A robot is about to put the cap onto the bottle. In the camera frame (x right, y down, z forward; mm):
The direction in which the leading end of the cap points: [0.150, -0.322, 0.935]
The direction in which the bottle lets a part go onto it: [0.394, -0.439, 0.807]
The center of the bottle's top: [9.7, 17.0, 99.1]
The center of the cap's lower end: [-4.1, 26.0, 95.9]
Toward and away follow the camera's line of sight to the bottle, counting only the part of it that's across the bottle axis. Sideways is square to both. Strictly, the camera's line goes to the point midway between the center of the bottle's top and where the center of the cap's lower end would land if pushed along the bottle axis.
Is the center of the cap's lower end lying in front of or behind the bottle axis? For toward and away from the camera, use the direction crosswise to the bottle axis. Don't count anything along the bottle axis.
Behind
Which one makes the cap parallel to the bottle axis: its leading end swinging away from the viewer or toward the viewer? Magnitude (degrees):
14° toward
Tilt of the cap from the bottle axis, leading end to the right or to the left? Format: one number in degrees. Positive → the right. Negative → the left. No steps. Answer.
-9
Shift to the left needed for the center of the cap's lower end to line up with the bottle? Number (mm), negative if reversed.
-7
